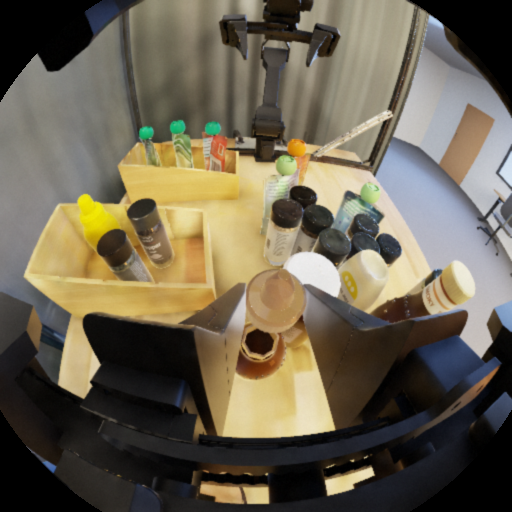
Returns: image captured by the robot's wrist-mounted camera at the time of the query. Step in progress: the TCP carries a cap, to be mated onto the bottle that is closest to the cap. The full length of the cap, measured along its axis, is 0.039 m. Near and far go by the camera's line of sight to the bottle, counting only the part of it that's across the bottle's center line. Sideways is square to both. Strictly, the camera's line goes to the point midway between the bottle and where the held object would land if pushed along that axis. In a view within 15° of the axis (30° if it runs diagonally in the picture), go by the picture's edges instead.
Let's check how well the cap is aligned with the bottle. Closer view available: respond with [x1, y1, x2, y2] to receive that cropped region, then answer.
[180, 250, 330, 400]
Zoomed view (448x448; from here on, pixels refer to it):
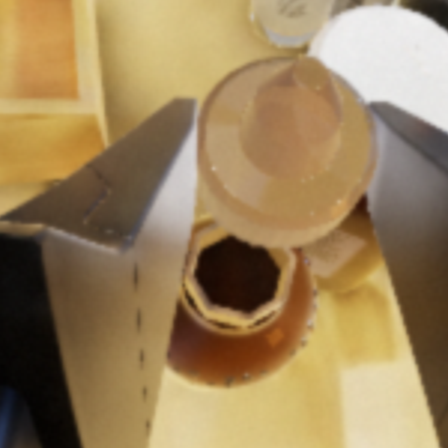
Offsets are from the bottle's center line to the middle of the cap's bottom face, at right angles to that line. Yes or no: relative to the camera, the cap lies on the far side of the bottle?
Yes
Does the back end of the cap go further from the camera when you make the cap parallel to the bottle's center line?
Yes
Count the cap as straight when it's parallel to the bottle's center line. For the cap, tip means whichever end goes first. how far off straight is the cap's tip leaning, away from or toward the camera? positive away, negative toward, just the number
+5°
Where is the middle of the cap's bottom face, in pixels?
(277, 168)
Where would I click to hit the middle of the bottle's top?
(241, 265)
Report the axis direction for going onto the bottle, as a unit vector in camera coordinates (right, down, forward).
[-0.07, 0.59, 0.81]
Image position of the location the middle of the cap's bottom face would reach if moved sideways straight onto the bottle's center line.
(258, 226)
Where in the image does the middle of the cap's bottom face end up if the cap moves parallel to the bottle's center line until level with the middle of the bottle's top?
(257, 218)
